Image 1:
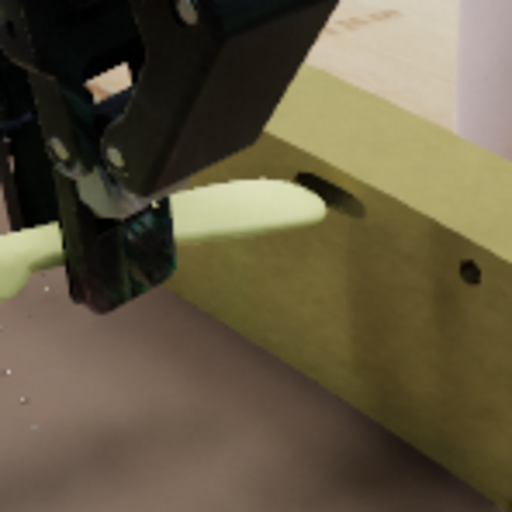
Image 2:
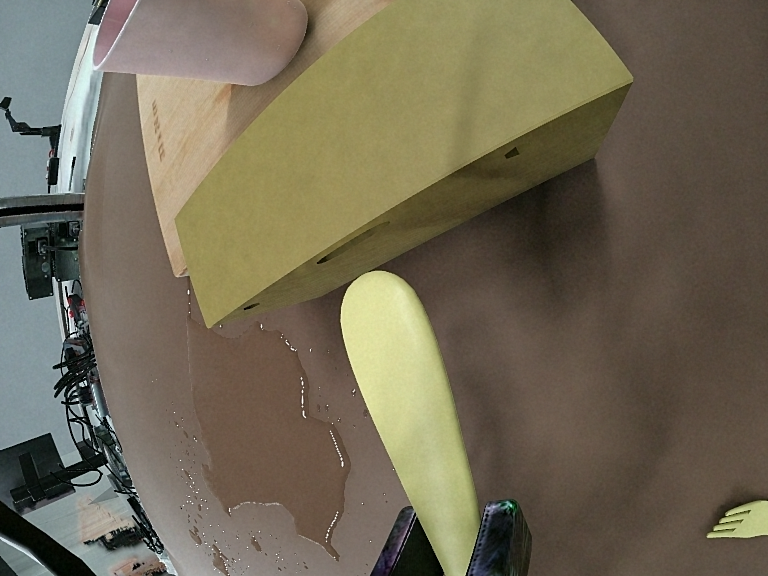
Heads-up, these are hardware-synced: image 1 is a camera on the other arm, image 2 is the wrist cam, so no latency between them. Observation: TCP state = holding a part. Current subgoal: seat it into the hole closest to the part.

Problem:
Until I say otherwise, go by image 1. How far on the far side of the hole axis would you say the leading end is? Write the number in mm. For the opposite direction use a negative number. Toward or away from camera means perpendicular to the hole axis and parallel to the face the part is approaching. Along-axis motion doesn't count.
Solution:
-2.6
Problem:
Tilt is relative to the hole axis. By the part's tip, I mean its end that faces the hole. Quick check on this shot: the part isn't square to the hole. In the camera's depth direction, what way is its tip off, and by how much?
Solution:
Away from the camera, 5.6°
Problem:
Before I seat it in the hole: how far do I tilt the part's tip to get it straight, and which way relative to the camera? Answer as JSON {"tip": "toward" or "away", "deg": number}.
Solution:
{"tip": "toward", "deg": 5.6}
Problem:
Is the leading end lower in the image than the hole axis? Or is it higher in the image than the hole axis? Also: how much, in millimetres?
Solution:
higher, 0.9 mm
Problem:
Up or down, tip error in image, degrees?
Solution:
Down 7.5°
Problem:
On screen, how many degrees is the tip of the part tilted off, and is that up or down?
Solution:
7.5°, down
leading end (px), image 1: (311, 197)
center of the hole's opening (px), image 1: (330, 194)
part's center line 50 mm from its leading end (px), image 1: (162, 222)
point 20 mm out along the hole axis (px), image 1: (274, 215)
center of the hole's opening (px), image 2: (351, 244)
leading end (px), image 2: (364, 274)
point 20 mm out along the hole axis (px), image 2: (383, 318)
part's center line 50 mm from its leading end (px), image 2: (432, 474)
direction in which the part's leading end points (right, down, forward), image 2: [-0.31, -0.93, 0.20]
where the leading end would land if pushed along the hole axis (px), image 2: (350, 241)
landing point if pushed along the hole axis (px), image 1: (335, 189)
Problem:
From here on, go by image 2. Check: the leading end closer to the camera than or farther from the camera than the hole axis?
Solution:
closer
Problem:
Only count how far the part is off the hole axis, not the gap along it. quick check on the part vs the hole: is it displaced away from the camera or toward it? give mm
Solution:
toward the camera, 2.7 mm
